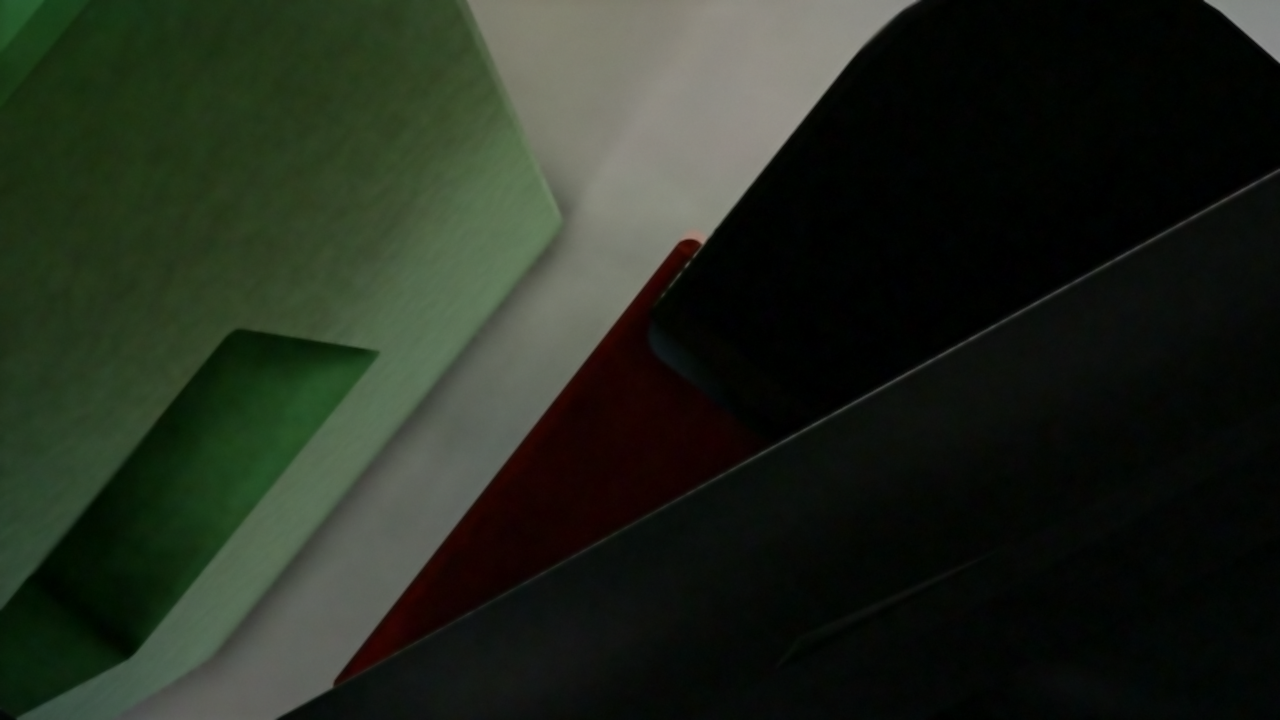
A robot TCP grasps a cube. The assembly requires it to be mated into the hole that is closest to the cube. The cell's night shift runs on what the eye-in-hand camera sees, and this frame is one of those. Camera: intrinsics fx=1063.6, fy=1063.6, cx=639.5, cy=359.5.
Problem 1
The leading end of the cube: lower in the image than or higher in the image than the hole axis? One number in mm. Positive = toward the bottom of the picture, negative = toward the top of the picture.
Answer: -32.2
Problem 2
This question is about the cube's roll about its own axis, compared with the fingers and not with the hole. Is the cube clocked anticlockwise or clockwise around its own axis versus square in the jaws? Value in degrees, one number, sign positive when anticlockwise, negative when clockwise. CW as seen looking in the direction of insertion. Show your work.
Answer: Across its leading end, its midline runs from [402, 593] to [689, 227]
Square in the fingers, that would run from [409, 584] to [688, 229]
So it's rolled about 6° clockwise
=> -6
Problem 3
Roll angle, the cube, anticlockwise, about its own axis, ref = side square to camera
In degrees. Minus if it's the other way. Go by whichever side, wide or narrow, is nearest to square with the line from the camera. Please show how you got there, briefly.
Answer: Across its leading end, its midline runs from [402, 593] to [689, 227]
Square to the camera, that would run from [390, 608] to [686, 232]
So it's rolled about 14° anticlockwise
=> 14
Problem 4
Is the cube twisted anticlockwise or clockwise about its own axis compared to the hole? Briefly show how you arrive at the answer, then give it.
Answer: Across its leading end, its midline runs from [402, 593] to [689, 227]
Matched to the hole, that would run from [393, 604] to [688, 229]
So it's rolled about 10° anticlockwise
=> Anticlockwise
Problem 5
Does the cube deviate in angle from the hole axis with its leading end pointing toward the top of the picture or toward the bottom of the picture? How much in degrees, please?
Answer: Down, 2 deg
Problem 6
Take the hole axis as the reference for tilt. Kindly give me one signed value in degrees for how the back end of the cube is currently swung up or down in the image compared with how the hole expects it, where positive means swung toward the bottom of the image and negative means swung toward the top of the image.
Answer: -2°
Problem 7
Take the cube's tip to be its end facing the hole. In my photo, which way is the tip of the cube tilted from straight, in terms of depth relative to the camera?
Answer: Toward the camera
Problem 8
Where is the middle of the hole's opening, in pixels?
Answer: [171, 529]
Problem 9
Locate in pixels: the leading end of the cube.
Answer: [541, 416]
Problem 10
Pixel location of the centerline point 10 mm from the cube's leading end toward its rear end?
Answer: [618, 475]
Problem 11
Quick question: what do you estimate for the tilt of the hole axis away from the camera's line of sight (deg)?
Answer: 76 deg
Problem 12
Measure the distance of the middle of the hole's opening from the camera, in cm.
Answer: 12.2 cm
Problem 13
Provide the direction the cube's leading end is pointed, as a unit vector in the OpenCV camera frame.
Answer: [-0.79, -0.62, -0.04]
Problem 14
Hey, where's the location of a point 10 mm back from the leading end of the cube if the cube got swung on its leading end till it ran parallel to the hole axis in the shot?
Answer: [617, 477]
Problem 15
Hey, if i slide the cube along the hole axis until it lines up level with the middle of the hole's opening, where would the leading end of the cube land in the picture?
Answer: [372, 278]
